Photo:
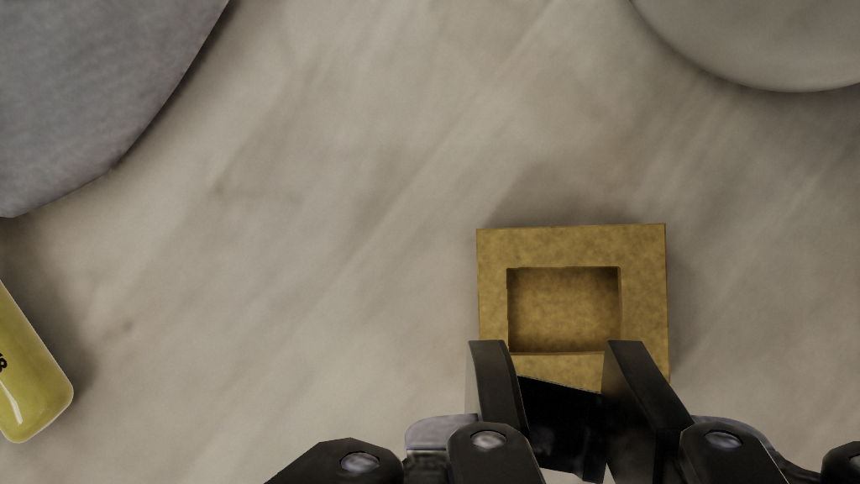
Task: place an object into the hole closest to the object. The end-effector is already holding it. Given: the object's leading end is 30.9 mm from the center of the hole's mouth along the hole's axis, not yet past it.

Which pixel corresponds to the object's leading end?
[542, 422]

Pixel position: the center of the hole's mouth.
[564, 310]

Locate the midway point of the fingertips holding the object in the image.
[549, 384]

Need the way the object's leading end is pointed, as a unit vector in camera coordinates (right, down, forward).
[-0.04, 0.02, 1.00]

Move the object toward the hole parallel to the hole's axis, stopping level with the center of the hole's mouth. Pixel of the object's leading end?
[536, 395]

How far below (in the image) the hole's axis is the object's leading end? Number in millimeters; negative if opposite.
20

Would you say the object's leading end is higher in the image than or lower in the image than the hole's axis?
Lower

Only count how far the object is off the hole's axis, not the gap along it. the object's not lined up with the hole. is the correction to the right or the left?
to the right

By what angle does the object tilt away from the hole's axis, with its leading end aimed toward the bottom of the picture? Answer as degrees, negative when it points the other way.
1

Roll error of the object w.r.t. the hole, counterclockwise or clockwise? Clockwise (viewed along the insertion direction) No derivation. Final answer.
Clockwise

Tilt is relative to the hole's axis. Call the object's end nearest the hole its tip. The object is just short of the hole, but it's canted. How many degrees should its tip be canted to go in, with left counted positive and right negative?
-7°

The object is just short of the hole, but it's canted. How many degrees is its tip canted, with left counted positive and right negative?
+7°
